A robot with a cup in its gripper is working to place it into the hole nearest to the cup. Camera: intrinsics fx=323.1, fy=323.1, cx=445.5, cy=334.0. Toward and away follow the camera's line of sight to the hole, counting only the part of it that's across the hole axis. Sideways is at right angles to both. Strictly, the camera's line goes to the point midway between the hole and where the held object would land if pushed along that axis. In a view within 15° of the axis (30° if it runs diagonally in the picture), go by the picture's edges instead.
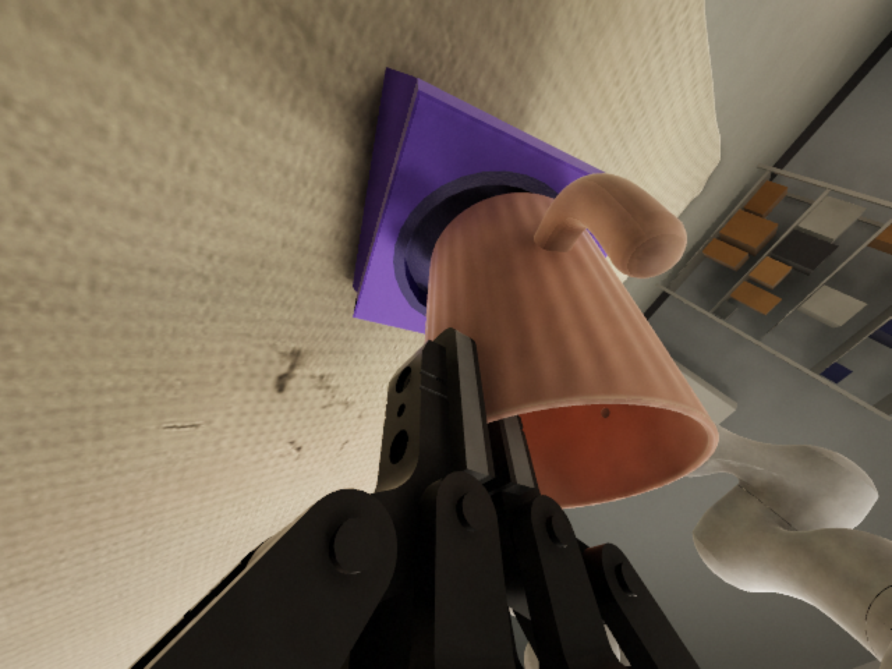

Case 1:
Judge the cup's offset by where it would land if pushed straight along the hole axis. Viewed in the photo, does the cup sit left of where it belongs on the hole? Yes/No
No

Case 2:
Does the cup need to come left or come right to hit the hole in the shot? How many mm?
Left, 10.3 mm

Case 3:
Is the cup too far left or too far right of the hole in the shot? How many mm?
Right, 10.3 mm

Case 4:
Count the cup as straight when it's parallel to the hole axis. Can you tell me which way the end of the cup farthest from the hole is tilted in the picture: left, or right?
Left

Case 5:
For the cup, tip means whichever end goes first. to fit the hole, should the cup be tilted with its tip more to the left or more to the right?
left
